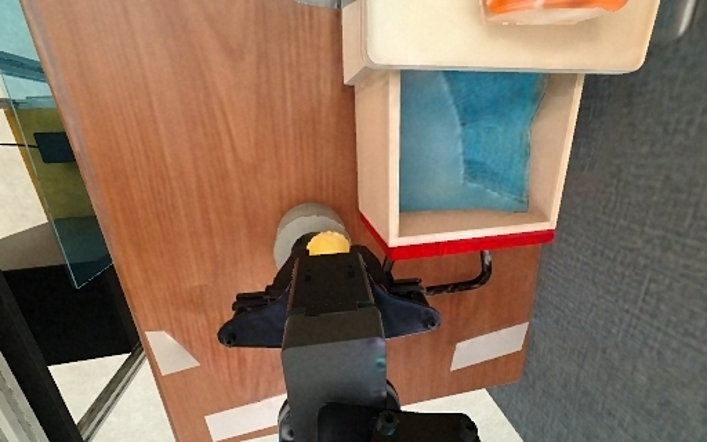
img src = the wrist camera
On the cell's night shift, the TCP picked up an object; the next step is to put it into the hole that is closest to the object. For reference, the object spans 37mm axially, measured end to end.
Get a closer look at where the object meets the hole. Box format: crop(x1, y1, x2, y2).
crop(250, 180, 390, 320)
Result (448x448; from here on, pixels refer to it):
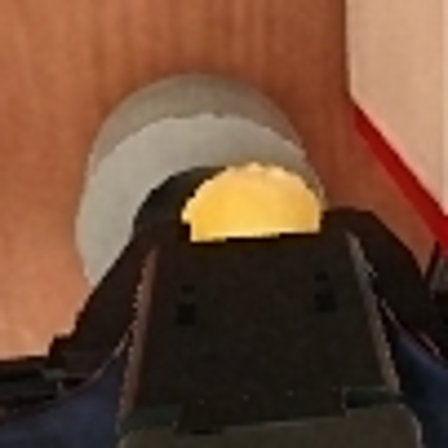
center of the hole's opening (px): [205, 232]
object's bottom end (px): [251, 222]
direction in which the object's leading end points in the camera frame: [-0.12, -0.37, 0.92]
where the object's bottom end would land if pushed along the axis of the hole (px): [250, 218]
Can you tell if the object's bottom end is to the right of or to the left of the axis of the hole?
right
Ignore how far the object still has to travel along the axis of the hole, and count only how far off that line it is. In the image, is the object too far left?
No
